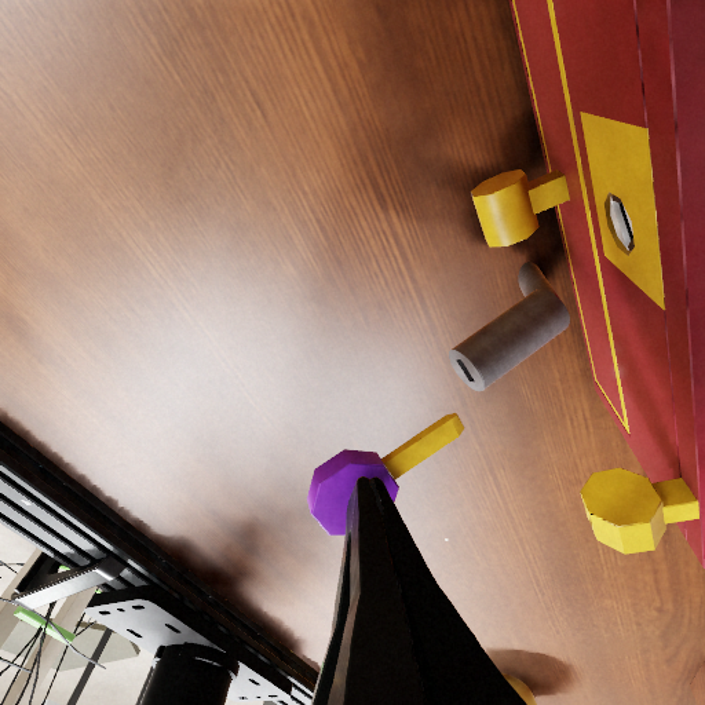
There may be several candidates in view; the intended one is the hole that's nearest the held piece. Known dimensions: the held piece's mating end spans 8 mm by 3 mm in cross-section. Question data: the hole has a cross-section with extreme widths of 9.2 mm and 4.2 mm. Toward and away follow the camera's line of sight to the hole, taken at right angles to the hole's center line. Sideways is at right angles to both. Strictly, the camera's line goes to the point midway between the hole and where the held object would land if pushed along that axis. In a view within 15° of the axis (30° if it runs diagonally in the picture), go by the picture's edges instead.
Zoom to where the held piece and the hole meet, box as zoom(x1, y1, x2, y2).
zoom(330, 260, 580, 510)
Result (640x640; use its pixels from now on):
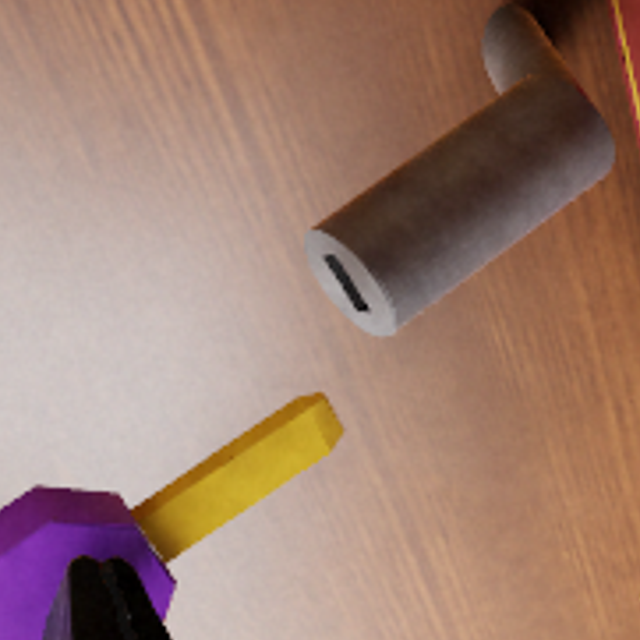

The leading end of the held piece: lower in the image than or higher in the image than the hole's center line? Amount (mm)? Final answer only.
Lower, 11.7 mm

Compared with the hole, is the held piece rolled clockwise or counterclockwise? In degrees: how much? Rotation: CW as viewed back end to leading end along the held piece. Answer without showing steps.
Clockwise, 21 deg

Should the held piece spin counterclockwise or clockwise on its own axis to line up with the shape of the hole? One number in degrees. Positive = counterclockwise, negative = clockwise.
21

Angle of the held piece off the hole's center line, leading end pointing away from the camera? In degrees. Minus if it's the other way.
-7

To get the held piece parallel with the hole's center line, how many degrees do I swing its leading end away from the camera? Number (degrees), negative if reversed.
7

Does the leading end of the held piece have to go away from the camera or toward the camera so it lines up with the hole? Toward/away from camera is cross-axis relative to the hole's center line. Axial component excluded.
Away

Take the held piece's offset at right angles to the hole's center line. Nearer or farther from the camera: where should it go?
farther

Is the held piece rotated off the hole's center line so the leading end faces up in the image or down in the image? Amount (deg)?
Down, 2 deg
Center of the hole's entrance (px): (346, 284)
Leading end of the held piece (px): (333, 411)
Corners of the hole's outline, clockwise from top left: (321, 255), (335, 254), (372, 313), (357, 312)
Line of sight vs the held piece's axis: 80 deg
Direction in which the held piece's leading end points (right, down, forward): [0.84, -0.55, 0.05]
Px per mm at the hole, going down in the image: 7.7

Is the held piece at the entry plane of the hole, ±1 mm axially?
No
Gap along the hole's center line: 13.7 mm
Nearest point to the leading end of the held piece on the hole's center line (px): (265, 342)
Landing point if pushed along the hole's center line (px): (418, 347)
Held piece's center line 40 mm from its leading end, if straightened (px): (67, 610)
